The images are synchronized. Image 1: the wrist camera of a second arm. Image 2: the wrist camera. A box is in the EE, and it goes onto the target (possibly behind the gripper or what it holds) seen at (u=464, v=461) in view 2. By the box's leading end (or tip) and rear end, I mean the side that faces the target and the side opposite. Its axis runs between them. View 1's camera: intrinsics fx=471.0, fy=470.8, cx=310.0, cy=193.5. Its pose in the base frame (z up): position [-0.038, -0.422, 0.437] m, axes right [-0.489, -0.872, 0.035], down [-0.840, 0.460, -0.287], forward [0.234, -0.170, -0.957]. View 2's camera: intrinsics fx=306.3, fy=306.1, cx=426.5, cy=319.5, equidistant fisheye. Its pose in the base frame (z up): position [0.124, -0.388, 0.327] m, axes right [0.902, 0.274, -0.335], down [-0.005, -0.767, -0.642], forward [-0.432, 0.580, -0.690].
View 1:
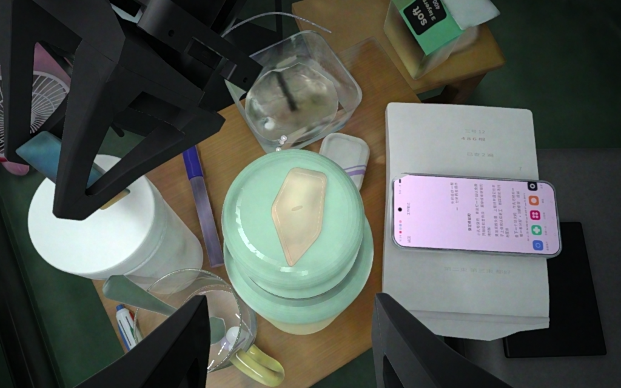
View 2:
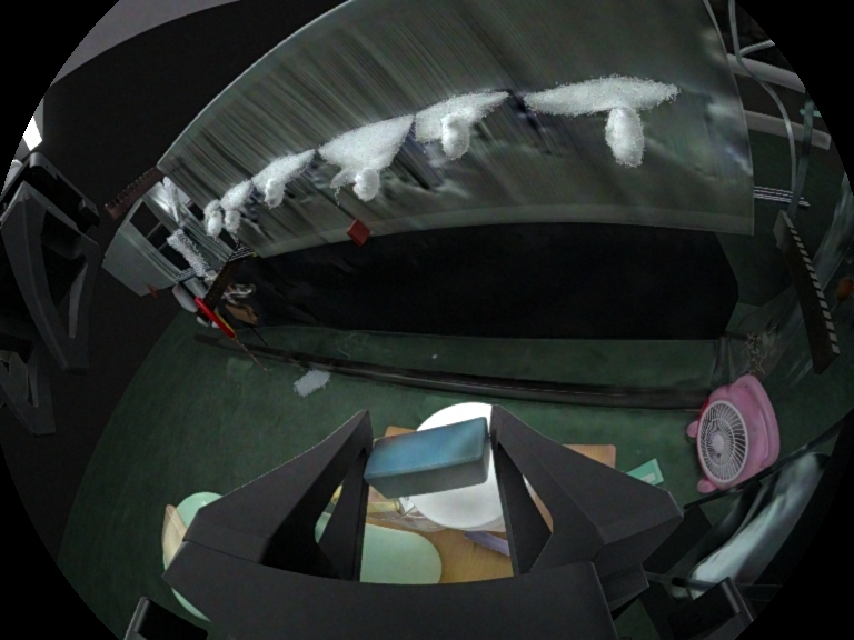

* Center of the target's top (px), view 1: (91, 211)
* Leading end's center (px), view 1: (90, 180)
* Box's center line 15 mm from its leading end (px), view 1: (72, 170)
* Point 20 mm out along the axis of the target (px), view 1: (75, 202)
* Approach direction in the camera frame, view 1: [-0.04, 0.29, 0.96]
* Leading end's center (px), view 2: (439, 474)
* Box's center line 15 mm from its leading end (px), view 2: (431, 460)
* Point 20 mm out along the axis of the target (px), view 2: (454, 451)
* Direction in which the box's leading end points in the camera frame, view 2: [0.23, 0.75, 0.62]
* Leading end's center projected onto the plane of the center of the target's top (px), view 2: (459, 488)
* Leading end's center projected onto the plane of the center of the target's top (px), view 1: (114, 198)
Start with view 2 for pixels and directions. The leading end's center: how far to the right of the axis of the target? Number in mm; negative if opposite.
-3
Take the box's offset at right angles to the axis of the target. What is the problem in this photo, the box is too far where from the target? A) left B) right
A
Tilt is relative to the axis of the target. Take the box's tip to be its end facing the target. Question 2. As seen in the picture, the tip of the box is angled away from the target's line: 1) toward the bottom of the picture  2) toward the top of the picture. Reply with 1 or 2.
1
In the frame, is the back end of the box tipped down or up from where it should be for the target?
up
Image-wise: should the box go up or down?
Up
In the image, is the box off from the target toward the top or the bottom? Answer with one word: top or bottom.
bottom
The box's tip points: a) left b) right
a
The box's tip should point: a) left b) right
b
